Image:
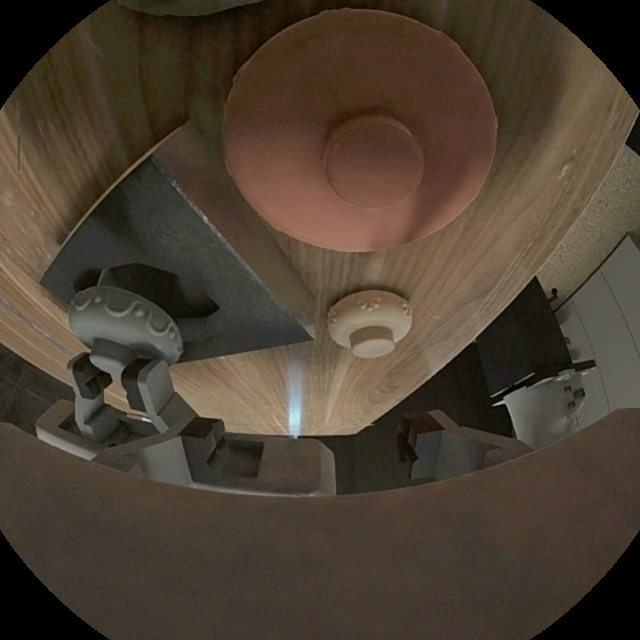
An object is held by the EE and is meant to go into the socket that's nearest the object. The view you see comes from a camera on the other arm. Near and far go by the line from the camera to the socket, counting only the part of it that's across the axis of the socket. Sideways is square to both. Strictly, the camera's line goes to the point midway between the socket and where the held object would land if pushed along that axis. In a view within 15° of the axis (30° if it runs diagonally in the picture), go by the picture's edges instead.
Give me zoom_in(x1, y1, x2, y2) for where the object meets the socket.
zoom_in(0, 190, 310, 500)
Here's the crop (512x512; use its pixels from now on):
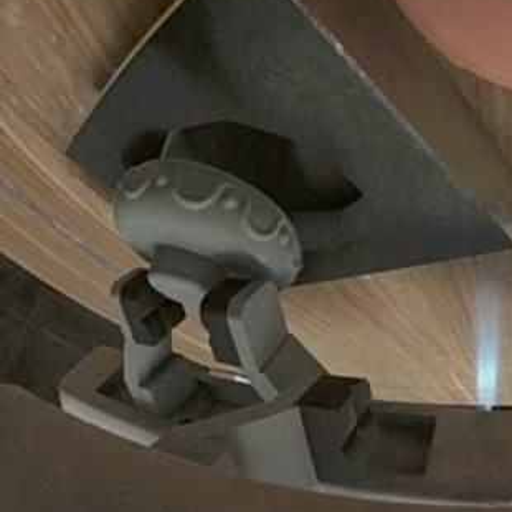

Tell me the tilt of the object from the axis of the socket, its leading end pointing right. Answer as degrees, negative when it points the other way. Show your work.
Leading end at [213, 211]
20 mm back along its center line: [193, 273]
If it were straight, that would be at [193, 273]
The difference has a component of 0.7 px left
At about 3.34 px/mm, that's 0.7 / 3.34 = 0.2 mm
Its tail end leans asin(0.2 / 20) = 1° that way, so its leading end points right
So: 1

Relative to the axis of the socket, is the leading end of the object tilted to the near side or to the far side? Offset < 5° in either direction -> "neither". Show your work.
If it were straight, the object would be seen about 66° from end-on
It's seen about 66° from end-on
Its tail end leans 66 - 66 = 0°
So: neither

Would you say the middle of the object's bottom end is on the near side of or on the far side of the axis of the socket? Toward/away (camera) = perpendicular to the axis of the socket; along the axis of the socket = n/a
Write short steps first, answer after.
Leading end at [213, 211], socket at [259, 198]
Gap along the axis ≈ 3.7 mm
Pushed straight in, it lands at [217, 201]
Its miss has a component of 17.7 px to the far side
Scale that way ≈ 1.5 px/mm
Offset = 17.7 / 1.5 = 11.8 mm
So: Far side
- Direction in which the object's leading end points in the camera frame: [-0.01, -0.85, 0.52]
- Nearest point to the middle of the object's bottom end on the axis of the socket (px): [256, 210]
